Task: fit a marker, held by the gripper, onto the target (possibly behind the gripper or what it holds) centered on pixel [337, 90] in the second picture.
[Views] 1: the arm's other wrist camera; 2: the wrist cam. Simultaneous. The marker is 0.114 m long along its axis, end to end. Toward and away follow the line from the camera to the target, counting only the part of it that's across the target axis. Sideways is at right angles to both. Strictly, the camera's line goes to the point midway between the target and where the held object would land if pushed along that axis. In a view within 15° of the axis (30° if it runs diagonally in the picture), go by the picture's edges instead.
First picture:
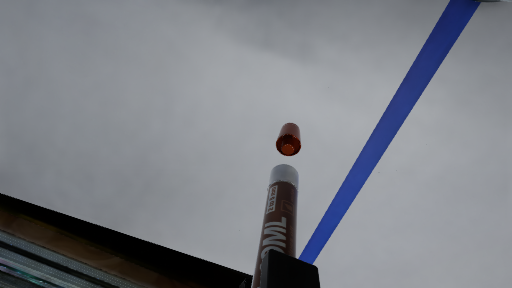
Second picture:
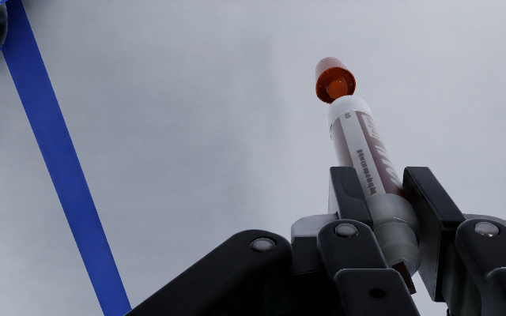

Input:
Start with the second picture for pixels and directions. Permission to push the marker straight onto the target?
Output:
Yes. It's lined up and straight, so push it straight on.
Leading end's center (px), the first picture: (284,175)
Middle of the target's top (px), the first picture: (287,149)
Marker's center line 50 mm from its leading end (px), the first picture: (278,237)
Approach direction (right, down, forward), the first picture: [0.16, -0.50, 0.85]
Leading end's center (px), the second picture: (348,115)
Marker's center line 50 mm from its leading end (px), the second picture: (366,170)
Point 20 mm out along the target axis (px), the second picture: (344,105)
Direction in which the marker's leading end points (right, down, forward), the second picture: [0.02, -0.43, 0.90]
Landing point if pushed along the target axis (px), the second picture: (337,90)
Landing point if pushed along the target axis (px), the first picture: (287,149)
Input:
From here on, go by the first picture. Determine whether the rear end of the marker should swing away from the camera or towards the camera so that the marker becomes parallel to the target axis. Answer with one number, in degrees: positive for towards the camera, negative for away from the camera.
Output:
-1.5
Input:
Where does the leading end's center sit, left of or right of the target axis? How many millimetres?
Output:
0 mm
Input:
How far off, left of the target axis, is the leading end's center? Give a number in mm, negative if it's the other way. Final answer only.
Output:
0
